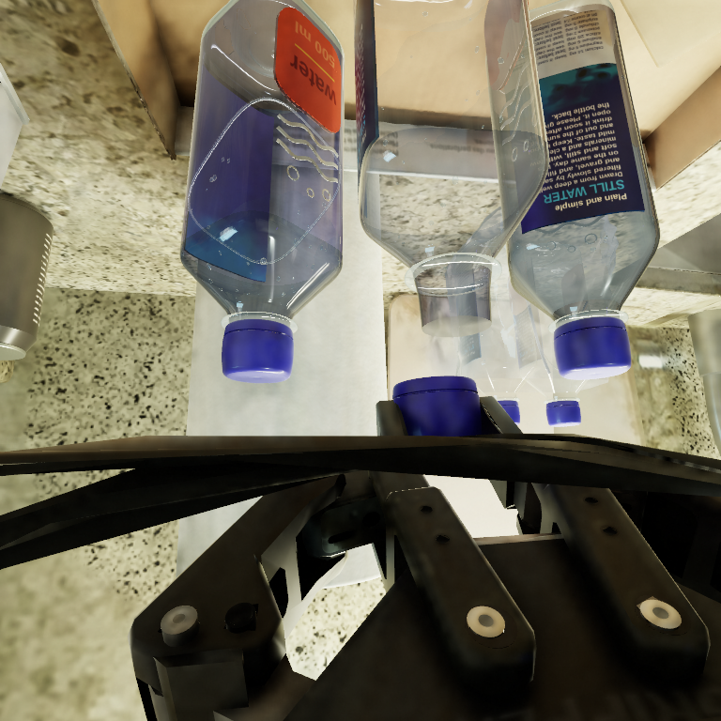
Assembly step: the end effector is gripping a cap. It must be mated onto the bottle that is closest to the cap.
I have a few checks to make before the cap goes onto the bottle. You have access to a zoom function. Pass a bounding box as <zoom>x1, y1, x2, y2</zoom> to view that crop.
<zoom>360, 280, 530, 450</zoom>
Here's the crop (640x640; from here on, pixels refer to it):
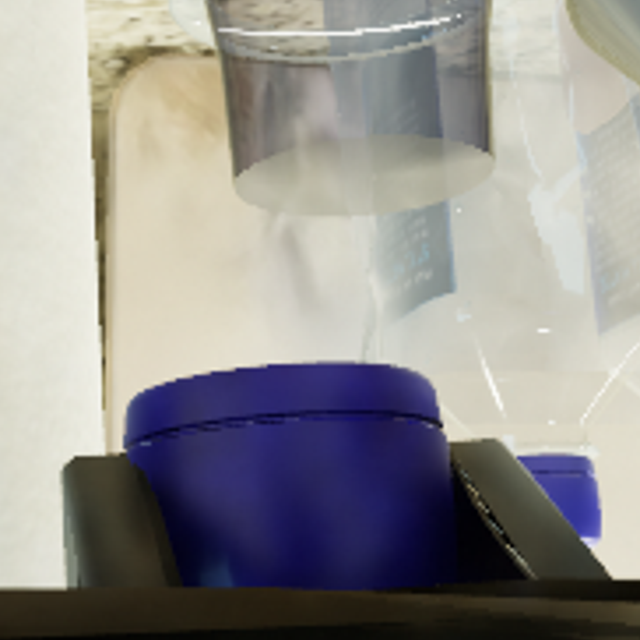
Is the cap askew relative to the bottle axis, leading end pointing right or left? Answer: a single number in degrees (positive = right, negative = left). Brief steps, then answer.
Leading end at (277, 393)
10 mm back along its center line: (286, 498)
If it were straight, that would be at (283, 498)
The difference has a component of 2.3 px right
At about 10.79 px/mm, that's 2.3 / 10.79 = 0.2 mm
Its tail end leans asin(0.2 / 10) = 1° that way, so its leading end points left
So: -1
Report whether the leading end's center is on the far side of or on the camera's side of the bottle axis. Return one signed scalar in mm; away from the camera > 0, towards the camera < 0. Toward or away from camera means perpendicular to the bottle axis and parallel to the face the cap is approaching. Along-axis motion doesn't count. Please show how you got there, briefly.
Leading end at (277, 393), bottle at (362, 179)
Gap along the axis ≈ 16.5 mm
Pushed straight on, it lands at (266, 226)
Its miss has a component of 38.4 px away from the camera
Scale that way ≈ 3.17 px/mm
Offset = 38.4 / 3.17 = 12.1 mm
So: 12.1
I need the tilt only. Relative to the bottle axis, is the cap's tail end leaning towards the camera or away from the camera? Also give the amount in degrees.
1 degree away
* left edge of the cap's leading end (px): (124, 405)
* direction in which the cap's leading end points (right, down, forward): [-0.05, -0.97, 0.24]
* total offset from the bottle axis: 15.1 mm
